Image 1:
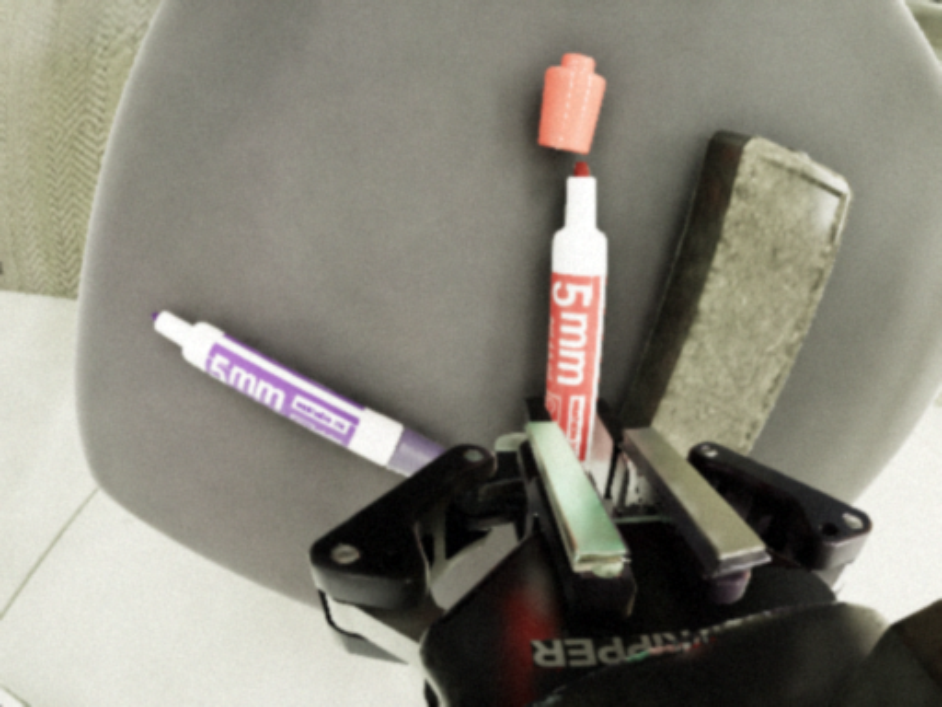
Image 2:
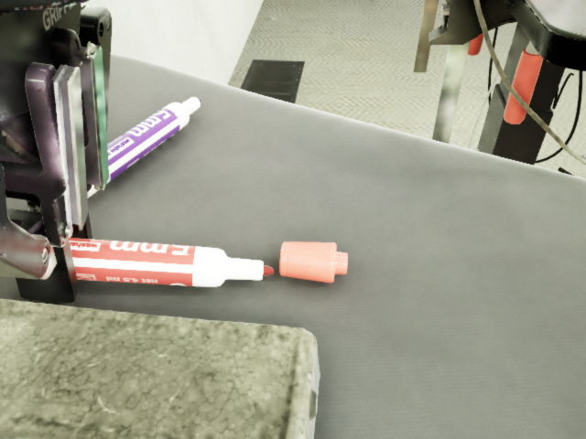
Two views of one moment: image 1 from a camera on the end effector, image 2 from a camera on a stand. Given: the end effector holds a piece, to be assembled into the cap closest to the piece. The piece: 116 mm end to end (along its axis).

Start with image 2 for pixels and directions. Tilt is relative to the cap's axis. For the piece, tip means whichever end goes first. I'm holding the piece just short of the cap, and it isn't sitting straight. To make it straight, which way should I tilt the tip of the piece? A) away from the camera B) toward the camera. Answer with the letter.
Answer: B
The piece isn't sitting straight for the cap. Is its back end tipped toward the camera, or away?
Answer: Toward
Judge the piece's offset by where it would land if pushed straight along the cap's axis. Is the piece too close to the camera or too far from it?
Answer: Too close
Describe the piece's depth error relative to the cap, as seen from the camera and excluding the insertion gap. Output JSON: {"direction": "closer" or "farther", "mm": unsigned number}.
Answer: {"direction": "closer", "mm": 3.5}
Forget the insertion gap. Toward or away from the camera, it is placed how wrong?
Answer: Too much toward the camera
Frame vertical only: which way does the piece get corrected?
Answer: Toward the top
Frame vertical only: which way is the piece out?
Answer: Toward the bottom
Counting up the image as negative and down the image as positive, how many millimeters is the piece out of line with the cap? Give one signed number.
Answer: +5.9 mm
